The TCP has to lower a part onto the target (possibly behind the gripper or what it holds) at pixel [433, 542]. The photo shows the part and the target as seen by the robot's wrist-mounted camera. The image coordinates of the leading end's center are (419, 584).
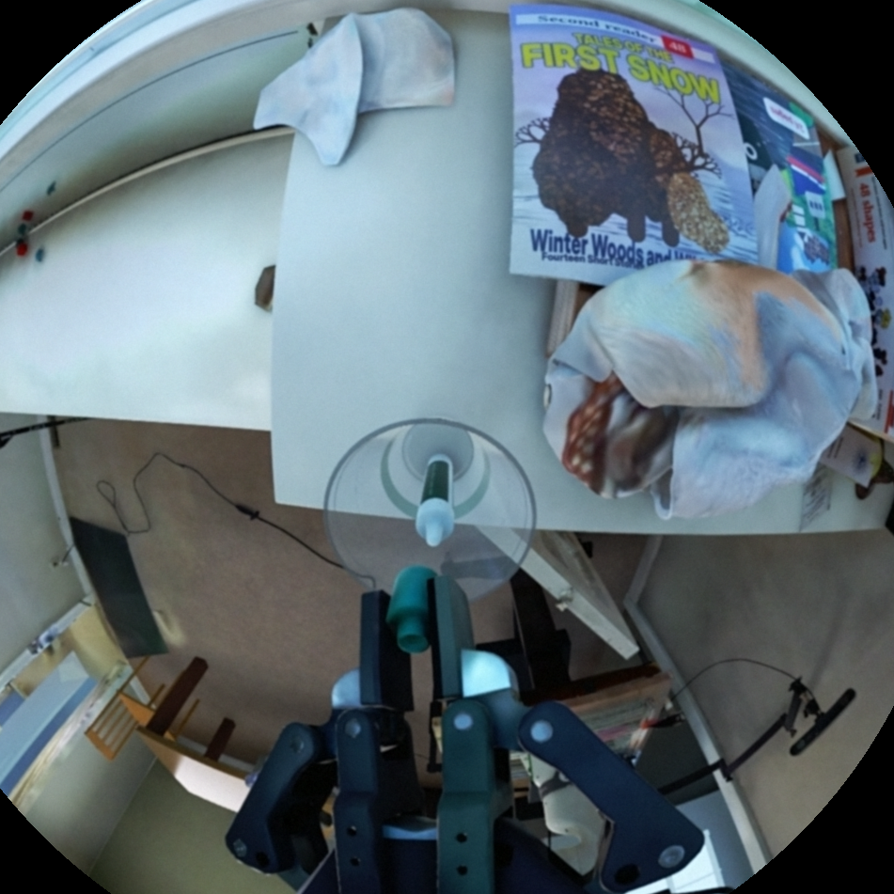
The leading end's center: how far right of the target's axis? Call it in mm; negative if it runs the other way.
-3.4
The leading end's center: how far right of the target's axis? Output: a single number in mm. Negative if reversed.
-3.4
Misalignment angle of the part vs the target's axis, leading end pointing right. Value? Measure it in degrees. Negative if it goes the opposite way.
-1
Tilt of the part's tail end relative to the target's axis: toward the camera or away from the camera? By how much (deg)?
4° away
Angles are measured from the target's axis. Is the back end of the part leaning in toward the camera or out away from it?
away
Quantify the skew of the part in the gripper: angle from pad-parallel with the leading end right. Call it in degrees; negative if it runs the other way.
-2
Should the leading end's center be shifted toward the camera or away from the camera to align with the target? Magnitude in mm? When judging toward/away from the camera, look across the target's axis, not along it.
1.5 mm away
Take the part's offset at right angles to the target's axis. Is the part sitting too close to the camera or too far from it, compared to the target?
Too close
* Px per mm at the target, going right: 2.3
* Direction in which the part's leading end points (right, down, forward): [0.06, -0.37, 0.93]
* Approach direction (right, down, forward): [0.08, -0.30, 0.95]
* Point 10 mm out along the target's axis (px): (432, 554)
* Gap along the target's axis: 33.2 mm
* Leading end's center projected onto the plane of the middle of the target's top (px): (425, 538)
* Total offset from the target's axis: 3.7 mm
